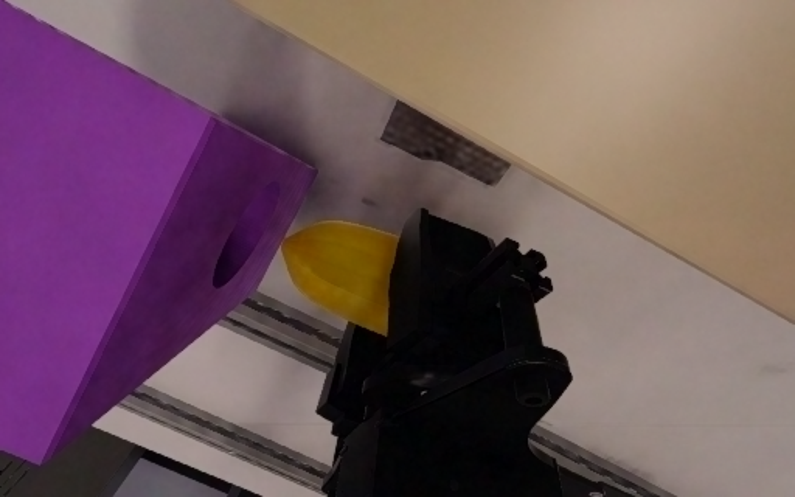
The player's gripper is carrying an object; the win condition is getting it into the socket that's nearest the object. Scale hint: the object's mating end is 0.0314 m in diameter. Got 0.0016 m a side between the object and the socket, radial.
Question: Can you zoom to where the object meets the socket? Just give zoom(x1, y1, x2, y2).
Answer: zoom(120, 100, 410, 390)
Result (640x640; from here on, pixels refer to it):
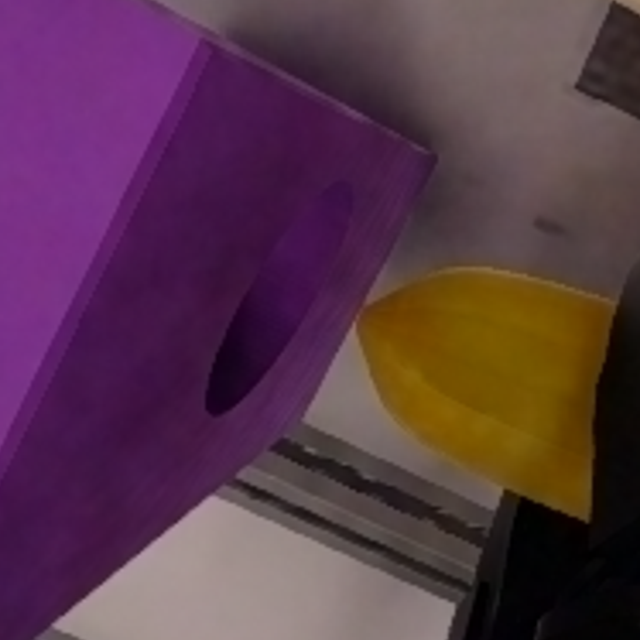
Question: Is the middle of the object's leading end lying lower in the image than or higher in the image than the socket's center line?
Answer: Higher
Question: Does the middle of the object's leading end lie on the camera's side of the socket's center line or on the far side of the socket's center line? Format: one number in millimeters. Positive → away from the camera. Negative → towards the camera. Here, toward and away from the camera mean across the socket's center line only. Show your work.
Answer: Leading end at (357, 317), socket at (285, 297)
Gap along the axis ≈ 8.7 mm
Pushed straight in, it lands at (298, 286)
Its miss has a component of 5.3 px away from the camera
Scale that way ≈ 1.73 px/mm
Offset = 5.3 / 1.73 = 3.1 mm
Final answer: 3.1
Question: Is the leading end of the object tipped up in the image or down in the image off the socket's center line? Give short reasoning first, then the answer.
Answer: Leading end at (357, 317)
30 mm back along its center line: (557, 392)
If it were straight, that would be at (553, 419)
The difference has a component of 27.1 px up in the image
At about 7.04 px/mm, that's 27.1 / 7.04 = 3.8 mm
Its tail end leans asin(3.8 / 30) = 7° that way, so its leading end points down in the image
Final answer: Down
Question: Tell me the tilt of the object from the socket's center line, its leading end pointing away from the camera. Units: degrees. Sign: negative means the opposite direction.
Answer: -10
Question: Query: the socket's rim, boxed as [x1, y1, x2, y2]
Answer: [205, 179, 354, 416]
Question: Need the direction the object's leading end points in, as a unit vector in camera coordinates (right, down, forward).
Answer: [-0.88, -0.36, -0.32]
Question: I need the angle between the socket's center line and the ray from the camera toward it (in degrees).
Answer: 77
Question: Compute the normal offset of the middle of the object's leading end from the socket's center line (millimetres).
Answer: 3.6
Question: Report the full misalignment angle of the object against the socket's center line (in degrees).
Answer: 13
